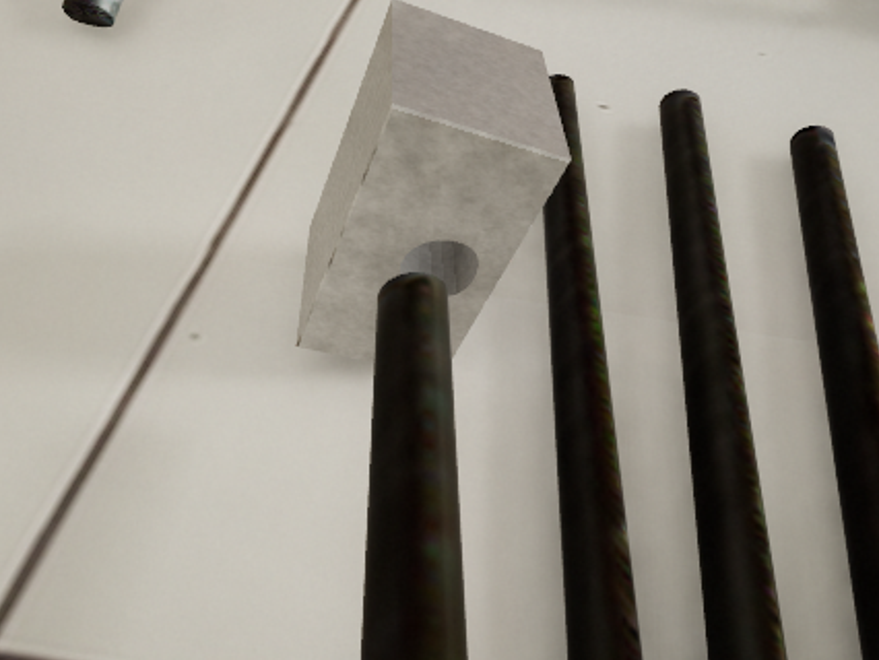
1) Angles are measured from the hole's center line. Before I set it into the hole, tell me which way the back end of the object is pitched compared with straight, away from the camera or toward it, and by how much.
Toward the camera by 5.3°
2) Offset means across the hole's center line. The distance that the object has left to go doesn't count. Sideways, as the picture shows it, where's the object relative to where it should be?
Too far left
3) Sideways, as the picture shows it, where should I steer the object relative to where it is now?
Further right
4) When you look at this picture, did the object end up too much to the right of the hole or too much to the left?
left
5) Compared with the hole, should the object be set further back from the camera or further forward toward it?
Further back
